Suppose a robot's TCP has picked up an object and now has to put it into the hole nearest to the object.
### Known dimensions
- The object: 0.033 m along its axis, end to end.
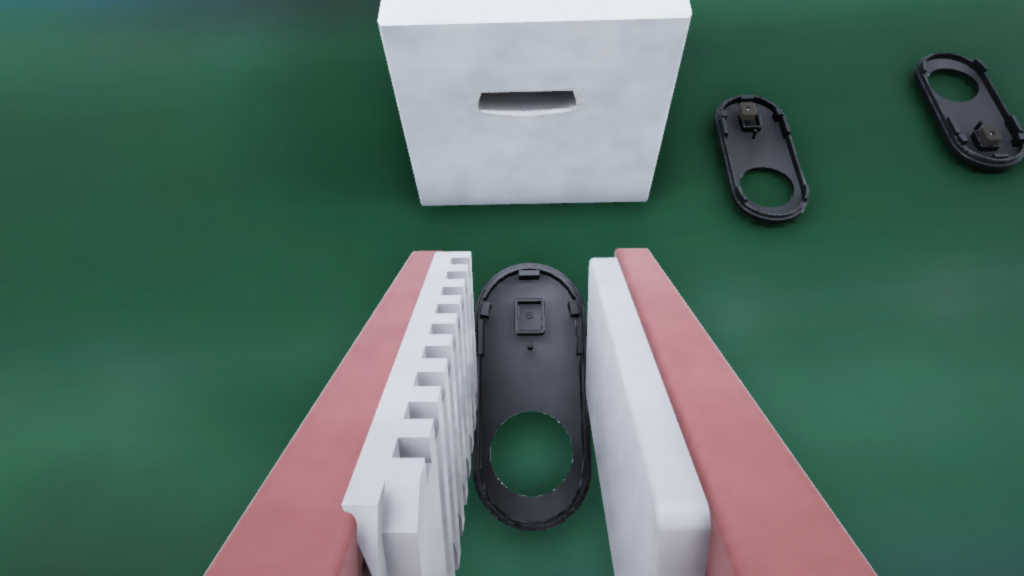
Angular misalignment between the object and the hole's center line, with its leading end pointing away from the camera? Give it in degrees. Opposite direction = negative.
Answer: -17.9
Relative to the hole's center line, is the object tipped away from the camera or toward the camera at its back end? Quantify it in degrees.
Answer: 17.9° away
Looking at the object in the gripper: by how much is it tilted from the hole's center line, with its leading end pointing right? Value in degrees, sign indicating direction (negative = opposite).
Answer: 0.3
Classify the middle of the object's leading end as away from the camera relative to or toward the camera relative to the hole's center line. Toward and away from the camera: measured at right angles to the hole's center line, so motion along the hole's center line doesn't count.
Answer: Toward
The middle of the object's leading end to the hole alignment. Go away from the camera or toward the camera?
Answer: Away
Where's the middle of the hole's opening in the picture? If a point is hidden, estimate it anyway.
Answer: (527, 103)
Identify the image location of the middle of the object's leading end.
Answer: (529, 262)
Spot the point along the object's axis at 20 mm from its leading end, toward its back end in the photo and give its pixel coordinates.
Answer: (530, 420)
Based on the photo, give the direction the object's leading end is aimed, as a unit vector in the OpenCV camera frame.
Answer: [-0.01, -0.97, 0.23]
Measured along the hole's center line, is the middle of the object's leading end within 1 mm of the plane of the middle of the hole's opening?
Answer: No
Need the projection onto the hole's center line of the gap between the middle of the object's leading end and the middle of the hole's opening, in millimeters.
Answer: 32.7
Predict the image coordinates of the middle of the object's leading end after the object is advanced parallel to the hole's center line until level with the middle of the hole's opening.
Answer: (525, 87)
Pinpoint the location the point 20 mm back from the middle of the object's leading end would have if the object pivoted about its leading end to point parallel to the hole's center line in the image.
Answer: (531, 410)
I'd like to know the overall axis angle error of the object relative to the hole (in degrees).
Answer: 17.9
